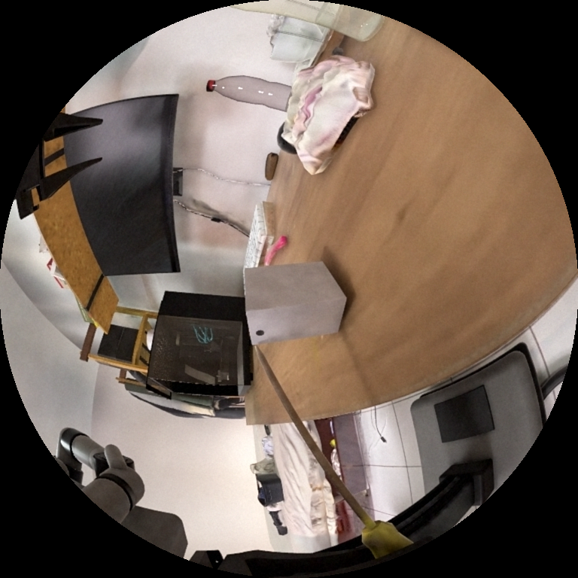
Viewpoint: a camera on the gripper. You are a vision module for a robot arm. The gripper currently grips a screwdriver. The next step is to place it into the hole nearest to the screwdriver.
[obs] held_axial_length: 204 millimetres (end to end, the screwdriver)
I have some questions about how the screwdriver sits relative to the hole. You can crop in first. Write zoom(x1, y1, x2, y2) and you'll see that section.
zoom(200, 310, 300, 410)
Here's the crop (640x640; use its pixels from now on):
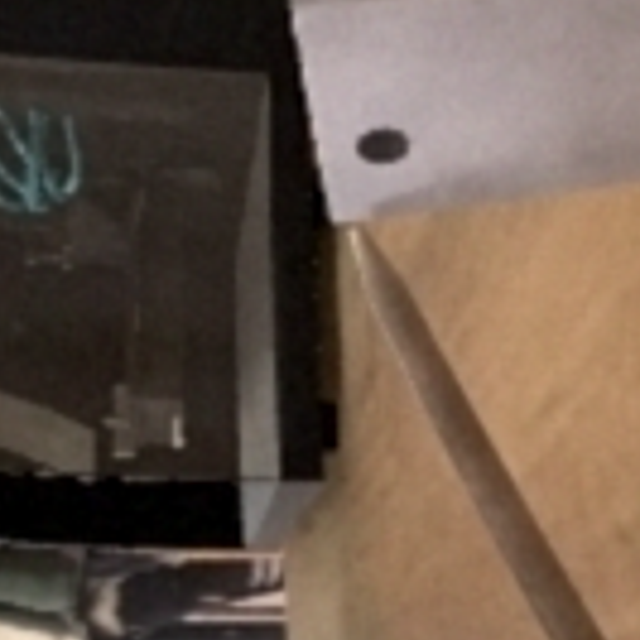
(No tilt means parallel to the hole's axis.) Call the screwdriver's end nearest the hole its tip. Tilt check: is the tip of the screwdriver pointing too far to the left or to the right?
left
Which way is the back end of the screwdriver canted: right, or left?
It's canted right.
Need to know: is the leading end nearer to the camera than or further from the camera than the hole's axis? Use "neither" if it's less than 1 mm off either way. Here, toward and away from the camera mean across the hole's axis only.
Further
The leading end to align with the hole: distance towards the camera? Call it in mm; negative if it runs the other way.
10
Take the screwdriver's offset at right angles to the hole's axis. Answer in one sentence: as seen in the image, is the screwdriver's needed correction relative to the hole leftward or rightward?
Its needed correction is rightward.
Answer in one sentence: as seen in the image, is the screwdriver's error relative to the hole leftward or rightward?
Its error is leftward.
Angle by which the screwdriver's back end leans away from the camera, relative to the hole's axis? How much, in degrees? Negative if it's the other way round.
1
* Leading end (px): (357,231)
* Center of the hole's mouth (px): (383,146)
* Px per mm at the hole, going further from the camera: 6.8
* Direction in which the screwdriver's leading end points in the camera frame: [-0.47, -0.55, 0.69]
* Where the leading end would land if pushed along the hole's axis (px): (355,214)
